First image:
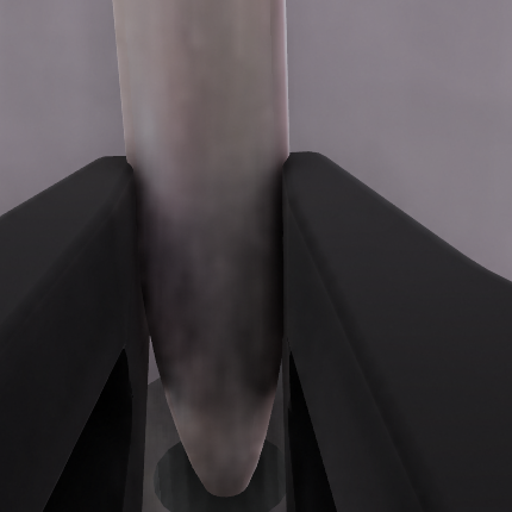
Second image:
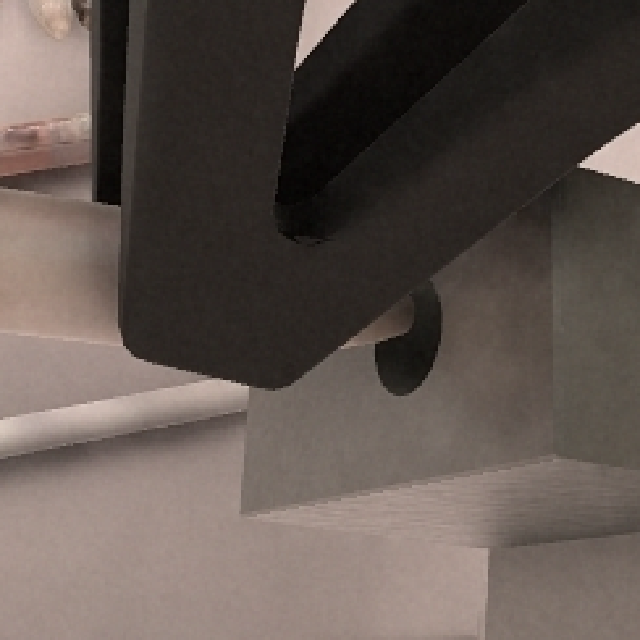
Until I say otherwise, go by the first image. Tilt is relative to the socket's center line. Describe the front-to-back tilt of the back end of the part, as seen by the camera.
Leaning away from the camera
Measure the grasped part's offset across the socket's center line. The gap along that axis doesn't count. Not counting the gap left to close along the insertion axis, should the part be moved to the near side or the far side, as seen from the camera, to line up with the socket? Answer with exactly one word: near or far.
far
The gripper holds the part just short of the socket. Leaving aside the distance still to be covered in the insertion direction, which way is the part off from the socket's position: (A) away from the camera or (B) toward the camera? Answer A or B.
B
